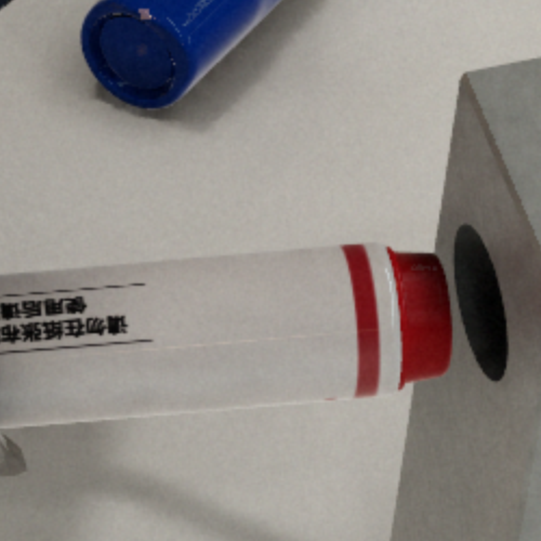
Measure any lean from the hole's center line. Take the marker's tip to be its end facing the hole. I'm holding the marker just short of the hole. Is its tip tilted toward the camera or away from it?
Toward the camera.
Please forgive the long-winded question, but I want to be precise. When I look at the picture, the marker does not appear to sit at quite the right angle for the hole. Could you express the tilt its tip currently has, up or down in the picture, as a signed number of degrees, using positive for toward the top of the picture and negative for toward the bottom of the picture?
-7°
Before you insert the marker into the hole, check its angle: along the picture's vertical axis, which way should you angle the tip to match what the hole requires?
Up
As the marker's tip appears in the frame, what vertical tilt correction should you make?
Tip tilted up
